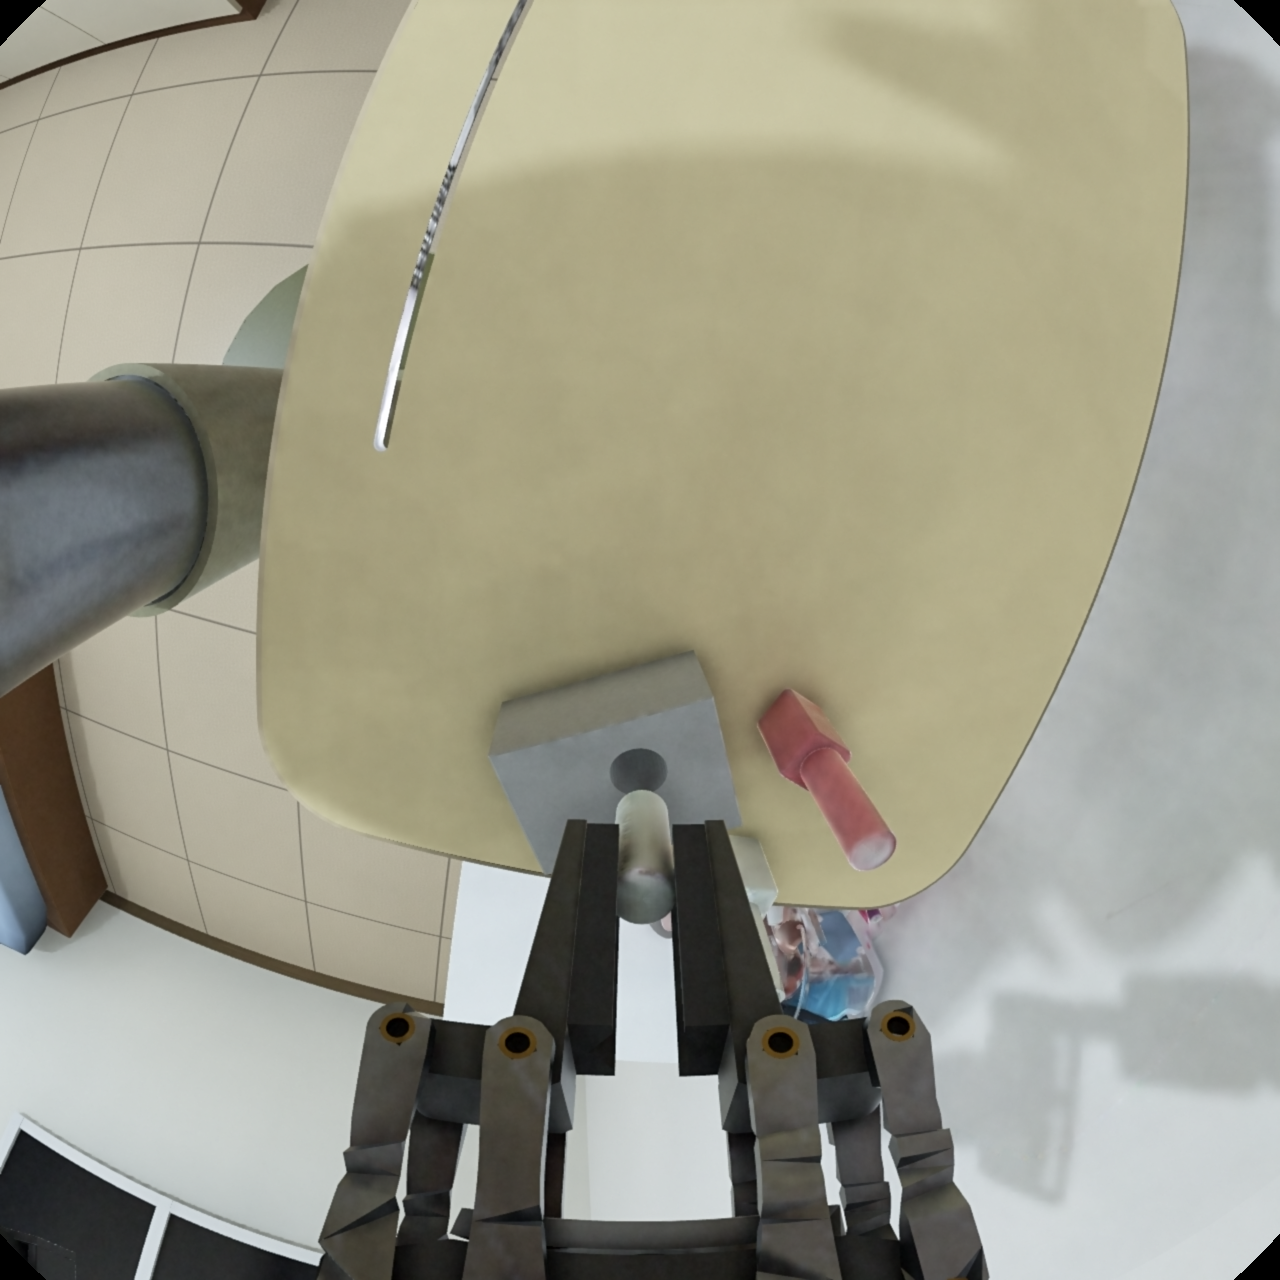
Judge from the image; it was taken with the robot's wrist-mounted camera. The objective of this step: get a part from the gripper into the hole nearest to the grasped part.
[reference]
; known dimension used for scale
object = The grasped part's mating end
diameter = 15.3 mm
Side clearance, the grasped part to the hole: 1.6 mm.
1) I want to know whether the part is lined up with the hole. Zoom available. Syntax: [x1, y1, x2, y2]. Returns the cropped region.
[400, 680, 740, 1020]
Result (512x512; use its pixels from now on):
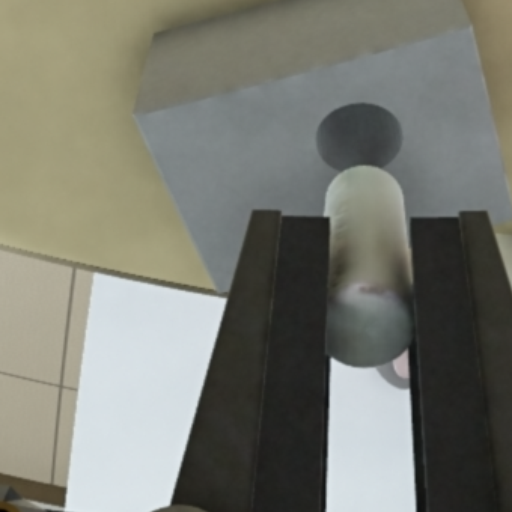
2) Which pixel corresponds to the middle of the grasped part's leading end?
(364, 198)
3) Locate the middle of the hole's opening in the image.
(359, 139)
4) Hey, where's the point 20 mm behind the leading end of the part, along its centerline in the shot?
(367, 244)
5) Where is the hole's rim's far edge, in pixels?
(364, 174)
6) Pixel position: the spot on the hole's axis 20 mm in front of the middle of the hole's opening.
(367, 197)
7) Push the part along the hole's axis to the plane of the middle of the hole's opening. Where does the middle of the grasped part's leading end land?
(356, 142)
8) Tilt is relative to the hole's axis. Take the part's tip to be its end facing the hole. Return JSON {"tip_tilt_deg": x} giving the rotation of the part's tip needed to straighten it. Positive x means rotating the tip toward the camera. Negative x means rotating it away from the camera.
{"tip_tilt_deg": 14.4}
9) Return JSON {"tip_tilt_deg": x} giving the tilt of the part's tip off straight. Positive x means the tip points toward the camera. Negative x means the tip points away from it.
{"tip_tilt_deg": -14.4}
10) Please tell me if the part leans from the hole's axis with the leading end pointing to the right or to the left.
Right
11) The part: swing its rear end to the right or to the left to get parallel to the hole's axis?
Right
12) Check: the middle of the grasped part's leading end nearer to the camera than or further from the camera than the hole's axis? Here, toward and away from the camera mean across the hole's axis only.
Further
